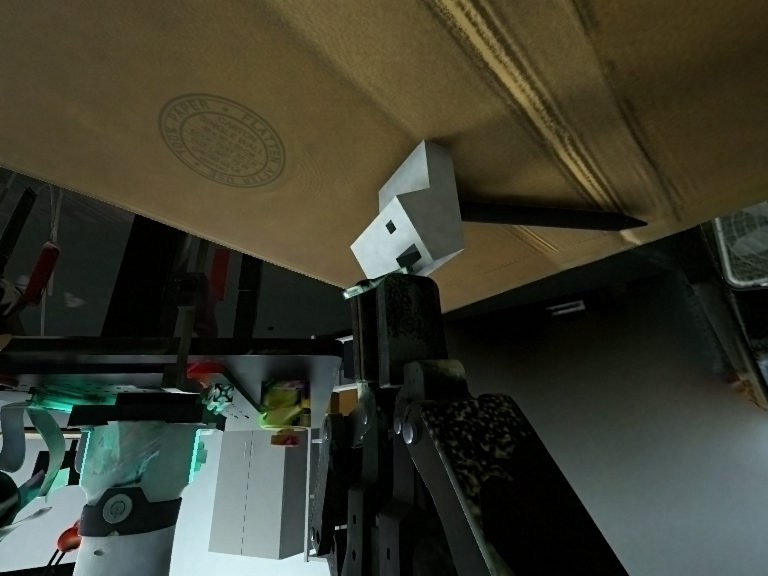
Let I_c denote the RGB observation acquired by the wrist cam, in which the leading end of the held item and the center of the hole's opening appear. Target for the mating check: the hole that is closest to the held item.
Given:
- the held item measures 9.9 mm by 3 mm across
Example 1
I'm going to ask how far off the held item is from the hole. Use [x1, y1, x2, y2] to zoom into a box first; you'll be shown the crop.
[330, 180, 460, 310]
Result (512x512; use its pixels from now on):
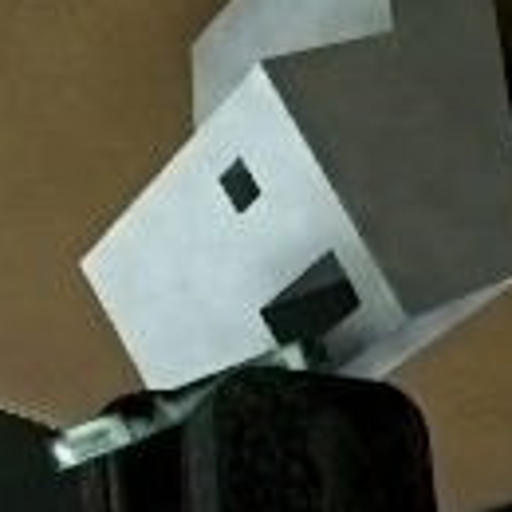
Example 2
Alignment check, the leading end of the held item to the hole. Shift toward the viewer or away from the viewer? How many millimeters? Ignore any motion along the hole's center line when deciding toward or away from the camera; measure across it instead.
0 mm
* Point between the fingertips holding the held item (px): (252, 388)
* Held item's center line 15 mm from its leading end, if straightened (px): (179, 405)
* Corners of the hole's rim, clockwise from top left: (258, 310), (331, 247), (363, 304), (288, 363)
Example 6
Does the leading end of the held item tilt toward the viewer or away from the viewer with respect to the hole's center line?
Toward
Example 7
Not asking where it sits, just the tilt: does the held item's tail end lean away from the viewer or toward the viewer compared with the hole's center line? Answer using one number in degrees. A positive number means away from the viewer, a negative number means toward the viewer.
6
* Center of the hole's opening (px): (309, 307)
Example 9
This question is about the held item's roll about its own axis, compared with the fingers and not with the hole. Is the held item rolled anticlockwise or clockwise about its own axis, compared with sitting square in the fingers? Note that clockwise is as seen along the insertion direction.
Clockwise
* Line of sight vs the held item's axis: 54°
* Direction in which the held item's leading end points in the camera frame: [0.78, -0.33, 0.53]
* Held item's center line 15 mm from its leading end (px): (170, 408)
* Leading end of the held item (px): (296, 357)
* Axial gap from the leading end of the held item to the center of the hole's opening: 4 mm
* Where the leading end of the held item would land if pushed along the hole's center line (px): (325, 346)
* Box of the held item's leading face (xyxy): [263, 331, 331, 383]
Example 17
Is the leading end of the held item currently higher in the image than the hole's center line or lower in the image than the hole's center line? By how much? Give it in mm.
4 mm lower
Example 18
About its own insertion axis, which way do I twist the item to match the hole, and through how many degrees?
Counterclockwise, through 11 degrees.
